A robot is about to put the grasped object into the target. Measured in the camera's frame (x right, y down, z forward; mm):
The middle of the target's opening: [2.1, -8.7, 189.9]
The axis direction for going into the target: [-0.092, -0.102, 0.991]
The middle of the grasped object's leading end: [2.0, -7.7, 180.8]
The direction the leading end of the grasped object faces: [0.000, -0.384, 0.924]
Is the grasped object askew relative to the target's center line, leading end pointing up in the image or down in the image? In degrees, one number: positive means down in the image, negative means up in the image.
-17

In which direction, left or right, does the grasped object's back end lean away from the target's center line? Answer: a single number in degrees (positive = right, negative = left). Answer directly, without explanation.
-5

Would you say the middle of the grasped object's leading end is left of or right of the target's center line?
Left
